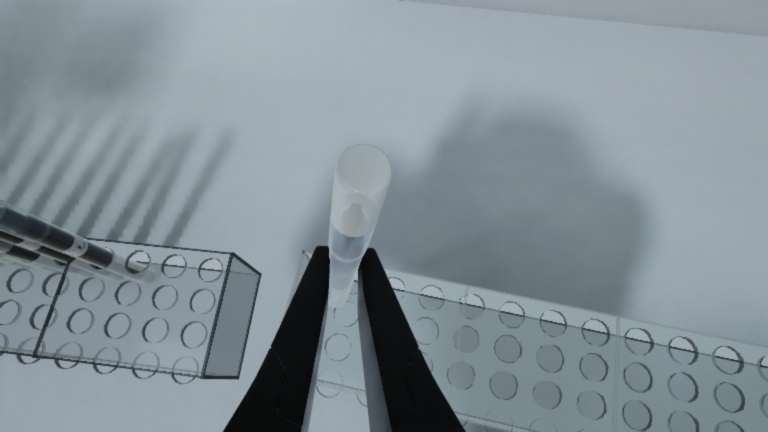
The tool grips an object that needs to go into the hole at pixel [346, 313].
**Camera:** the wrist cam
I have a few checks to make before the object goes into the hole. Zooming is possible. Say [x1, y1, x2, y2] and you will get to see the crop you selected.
[290, 260, 390, 360]
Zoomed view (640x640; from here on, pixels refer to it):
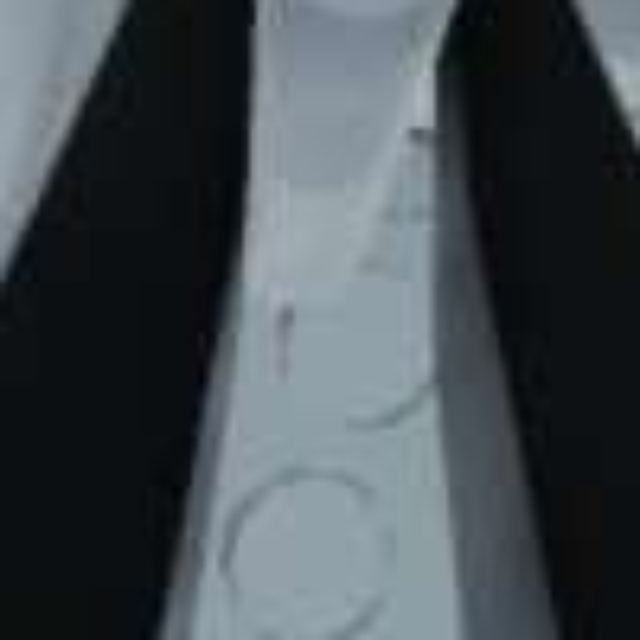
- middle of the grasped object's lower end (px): (297, 239)
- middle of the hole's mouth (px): (359, 342)
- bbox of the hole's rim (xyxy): [281, 262, 438, 423]
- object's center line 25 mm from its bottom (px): (311, 172)
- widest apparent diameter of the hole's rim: 166 px
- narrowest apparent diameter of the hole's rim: 155 px
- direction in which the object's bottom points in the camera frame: [-0.14, 0.34, 0.93]
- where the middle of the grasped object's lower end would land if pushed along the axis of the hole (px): (325, 270)
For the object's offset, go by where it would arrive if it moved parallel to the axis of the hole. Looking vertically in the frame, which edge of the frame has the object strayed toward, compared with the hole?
The top edge
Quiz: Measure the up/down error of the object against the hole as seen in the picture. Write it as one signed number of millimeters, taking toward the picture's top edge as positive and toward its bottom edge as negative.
+5.2 mm
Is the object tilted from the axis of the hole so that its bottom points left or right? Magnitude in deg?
11° left
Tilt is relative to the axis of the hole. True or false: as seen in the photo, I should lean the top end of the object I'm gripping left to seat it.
True
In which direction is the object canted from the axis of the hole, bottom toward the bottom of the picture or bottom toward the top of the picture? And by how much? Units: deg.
1° up
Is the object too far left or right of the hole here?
left
